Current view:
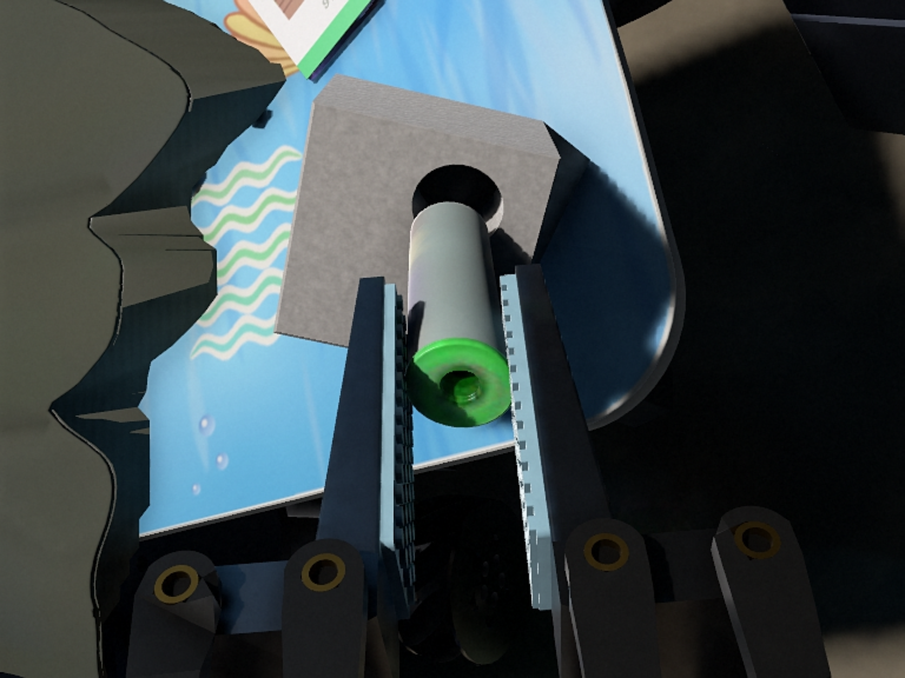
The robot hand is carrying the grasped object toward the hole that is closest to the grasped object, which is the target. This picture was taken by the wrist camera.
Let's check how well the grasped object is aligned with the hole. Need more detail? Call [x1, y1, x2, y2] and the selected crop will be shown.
[270, 80, 570, 380]
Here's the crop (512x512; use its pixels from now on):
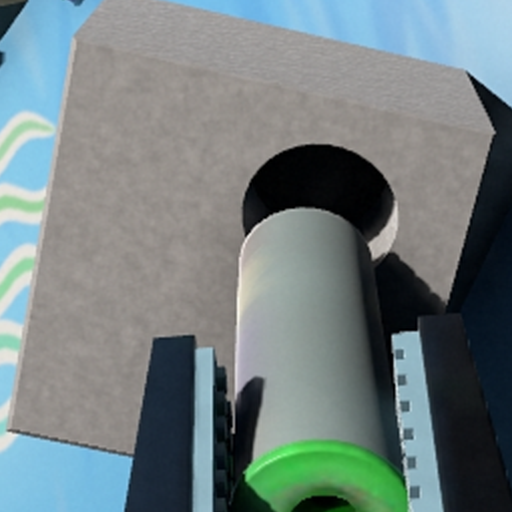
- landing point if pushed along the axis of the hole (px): [306, 253]
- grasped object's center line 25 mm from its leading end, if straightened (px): [305, 314]
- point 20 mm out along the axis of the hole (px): [320, 255]
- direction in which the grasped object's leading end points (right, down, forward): [-0.02, -0.51, 0.86]
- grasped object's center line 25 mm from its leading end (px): [309, 340]
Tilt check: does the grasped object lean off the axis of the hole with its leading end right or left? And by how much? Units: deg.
1.1° left
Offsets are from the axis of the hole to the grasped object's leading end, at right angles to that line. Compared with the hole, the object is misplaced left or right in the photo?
Left
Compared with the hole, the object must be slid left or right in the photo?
Right
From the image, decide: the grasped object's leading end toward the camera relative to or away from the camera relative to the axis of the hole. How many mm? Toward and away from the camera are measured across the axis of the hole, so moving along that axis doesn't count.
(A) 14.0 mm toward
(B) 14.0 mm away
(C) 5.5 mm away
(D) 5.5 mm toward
C
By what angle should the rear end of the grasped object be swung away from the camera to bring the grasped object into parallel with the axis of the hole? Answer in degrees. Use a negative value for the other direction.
-8.4
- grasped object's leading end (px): [306, 260]
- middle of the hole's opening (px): [320, 216]
